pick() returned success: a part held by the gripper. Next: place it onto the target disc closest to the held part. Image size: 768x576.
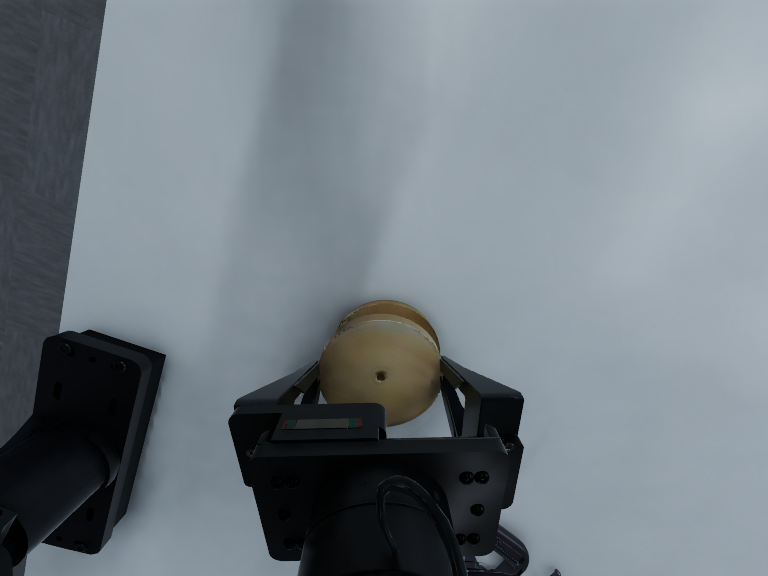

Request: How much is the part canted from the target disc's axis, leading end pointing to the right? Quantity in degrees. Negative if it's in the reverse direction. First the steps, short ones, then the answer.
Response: Leading end at (380, 368)
10 mm back along its center line: (380, 376)
If it were straight, that would be at (380, 375)
The difference has a component of 0.1 px to the left
At about 1.39 px/mm, that's 0.1 / 1.39 = 0.1 mm
Its rear end leans asin(0.1 / 10) = 1° that way, so its leading end points to the right
Answer: 1
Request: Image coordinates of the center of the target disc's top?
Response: (385, 356)
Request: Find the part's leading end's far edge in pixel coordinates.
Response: (382, 417)
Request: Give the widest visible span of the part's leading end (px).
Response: 120
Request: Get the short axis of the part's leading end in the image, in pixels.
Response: 103
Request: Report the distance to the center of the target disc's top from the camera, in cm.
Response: 23.8 cm
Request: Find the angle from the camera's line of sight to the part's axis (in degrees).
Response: 34
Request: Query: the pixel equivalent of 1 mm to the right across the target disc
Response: 1.2
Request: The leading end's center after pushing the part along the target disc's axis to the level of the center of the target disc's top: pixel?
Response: (380, 357)
